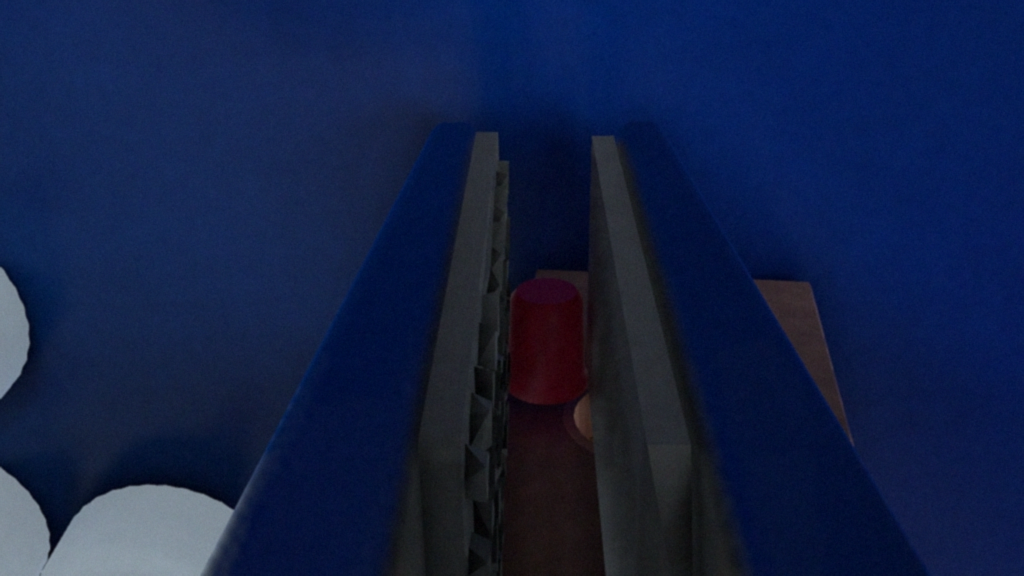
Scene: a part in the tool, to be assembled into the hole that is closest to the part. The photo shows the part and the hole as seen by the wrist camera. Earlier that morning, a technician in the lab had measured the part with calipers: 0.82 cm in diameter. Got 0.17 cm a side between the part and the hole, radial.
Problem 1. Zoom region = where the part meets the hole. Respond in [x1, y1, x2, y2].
[300, 76, 800, 576]
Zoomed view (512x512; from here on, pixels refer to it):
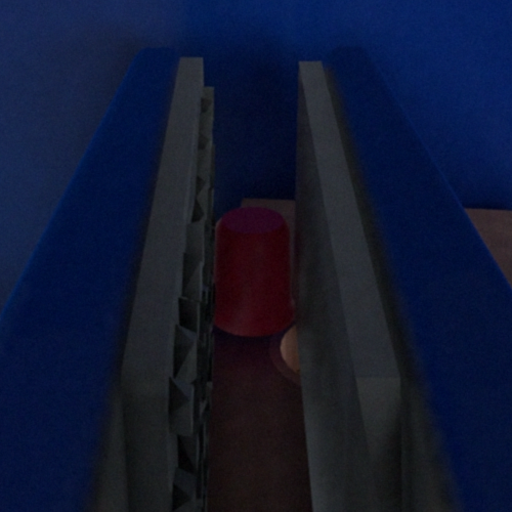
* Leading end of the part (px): (252, 313)
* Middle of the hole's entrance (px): (339, 348)
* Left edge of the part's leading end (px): (209, 312)
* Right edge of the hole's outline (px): (399, 350)
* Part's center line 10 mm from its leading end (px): (252, 220)
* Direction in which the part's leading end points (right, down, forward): [0.01, 0.90, 0.43]
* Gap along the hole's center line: 4.3 mm
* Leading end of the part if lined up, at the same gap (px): (341, 312)
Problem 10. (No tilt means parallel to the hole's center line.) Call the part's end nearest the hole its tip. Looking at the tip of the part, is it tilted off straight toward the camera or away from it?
Toward
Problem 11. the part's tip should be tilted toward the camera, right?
no
